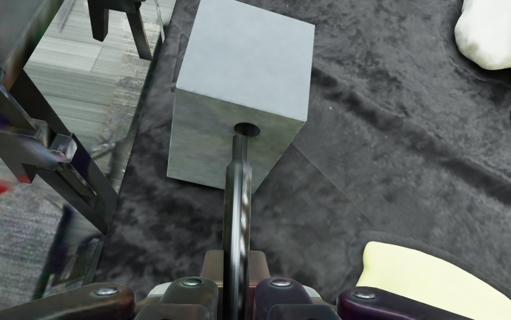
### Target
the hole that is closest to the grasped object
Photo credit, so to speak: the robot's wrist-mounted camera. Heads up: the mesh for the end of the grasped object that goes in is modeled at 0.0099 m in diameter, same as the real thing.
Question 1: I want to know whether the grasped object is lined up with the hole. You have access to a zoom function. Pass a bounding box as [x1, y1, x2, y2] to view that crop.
[190, 100, 300, 210]
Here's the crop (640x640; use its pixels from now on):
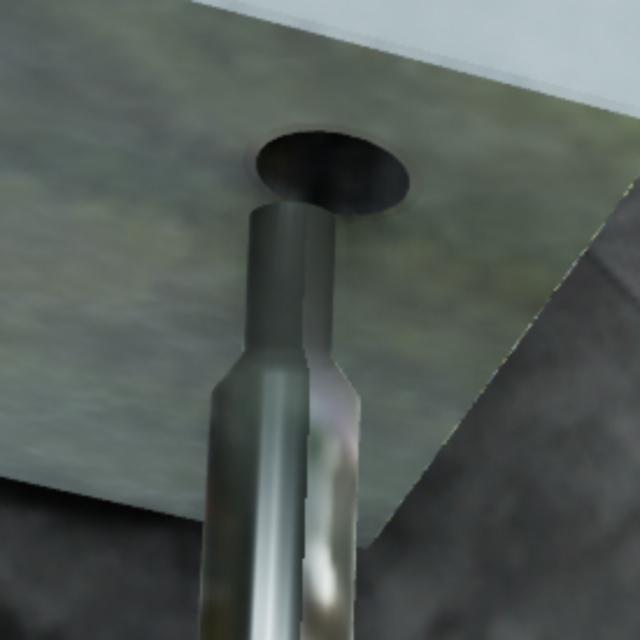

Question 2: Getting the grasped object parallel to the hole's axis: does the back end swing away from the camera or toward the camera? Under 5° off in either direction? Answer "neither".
toward

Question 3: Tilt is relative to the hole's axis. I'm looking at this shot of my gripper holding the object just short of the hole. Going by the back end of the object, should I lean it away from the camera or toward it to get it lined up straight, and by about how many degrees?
Toward the camera, 7.0°

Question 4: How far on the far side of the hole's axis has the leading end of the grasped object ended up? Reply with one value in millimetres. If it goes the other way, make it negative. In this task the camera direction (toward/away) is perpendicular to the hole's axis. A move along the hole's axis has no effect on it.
+3

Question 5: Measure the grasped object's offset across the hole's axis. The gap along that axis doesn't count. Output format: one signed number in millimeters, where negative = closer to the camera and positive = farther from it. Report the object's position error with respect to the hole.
3

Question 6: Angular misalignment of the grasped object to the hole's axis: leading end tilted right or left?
left

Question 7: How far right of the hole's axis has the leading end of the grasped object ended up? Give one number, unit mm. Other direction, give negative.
-2

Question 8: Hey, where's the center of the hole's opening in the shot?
(332, 174)

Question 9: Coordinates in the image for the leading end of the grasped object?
(292, 219)

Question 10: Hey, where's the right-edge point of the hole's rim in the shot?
(409, 188)

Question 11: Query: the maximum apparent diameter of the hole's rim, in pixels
157 px

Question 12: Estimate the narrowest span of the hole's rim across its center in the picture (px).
81 px

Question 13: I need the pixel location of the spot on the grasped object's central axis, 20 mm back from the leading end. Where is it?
(281, 499)

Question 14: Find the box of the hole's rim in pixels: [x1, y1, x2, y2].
[255, 130, 409, 215]

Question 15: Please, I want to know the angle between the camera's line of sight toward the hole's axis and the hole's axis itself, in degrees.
58.7°

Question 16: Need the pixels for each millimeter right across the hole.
14.7

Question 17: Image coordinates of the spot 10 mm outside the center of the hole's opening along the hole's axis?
(310, 302)

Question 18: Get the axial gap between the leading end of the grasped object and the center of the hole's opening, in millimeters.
2 mm

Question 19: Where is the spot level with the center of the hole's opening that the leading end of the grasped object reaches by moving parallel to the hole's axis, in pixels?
(297, 192)

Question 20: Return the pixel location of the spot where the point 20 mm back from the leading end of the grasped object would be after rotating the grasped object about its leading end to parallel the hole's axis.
(245, 483)

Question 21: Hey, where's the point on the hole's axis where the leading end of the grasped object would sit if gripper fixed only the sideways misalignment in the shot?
(328, 202)
